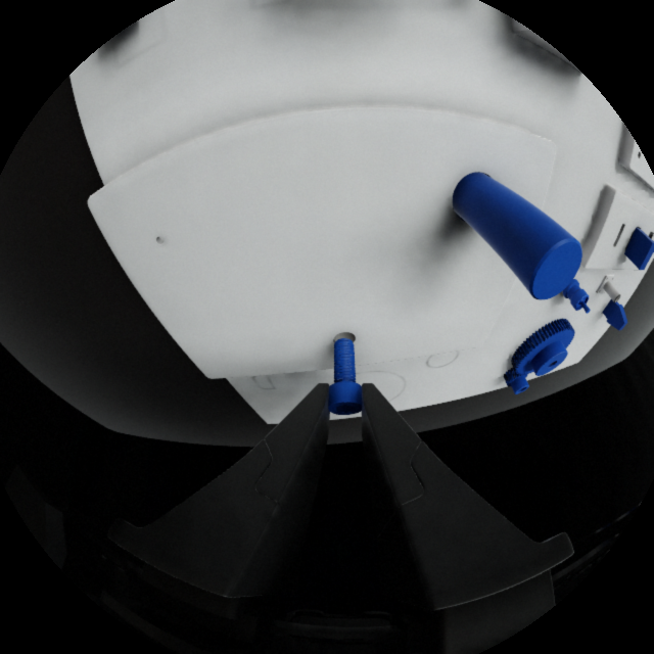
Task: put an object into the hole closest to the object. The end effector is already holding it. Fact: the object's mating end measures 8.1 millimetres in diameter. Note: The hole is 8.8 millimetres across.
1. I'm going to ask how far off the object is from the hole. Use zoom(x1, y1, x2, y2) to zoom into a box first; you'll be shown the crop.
zoom(290, 300, 400, 410)
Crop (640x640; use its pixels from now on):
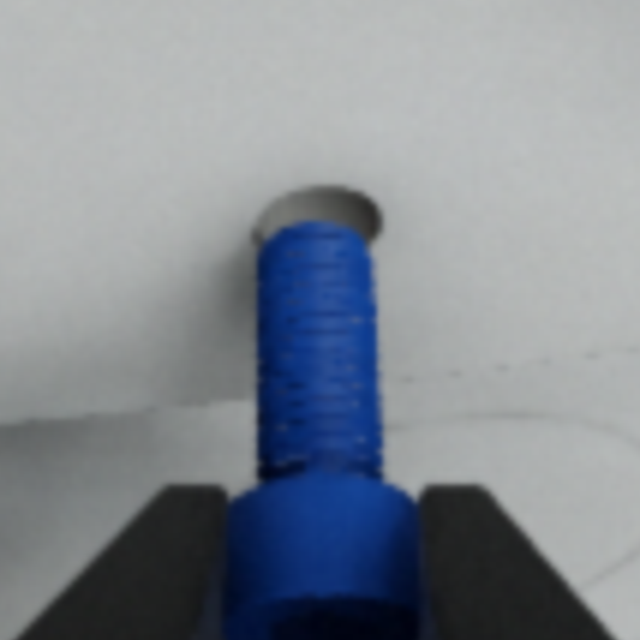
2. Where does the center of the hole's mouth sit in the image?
x=317, y=229
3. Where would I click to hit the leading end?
x=314, y=257
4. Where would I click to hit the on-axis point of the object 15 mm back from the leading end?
x=320, y=444
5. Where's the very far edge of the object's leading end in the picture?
x=319, y=291
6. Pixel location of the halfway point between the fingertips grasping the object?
x=344, y=520
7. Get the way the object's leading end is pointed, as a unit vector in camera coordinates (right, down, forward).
[0.02, -0.76, 0.65]
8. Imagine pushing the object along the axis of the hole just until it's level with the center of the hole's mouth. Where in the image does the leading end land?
x=311, y=230
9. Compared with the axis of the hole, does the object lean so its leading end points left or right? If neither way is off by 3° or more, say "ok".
Right
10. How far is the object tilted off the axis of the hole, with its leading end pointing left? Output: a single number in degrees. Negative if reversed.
-4.6
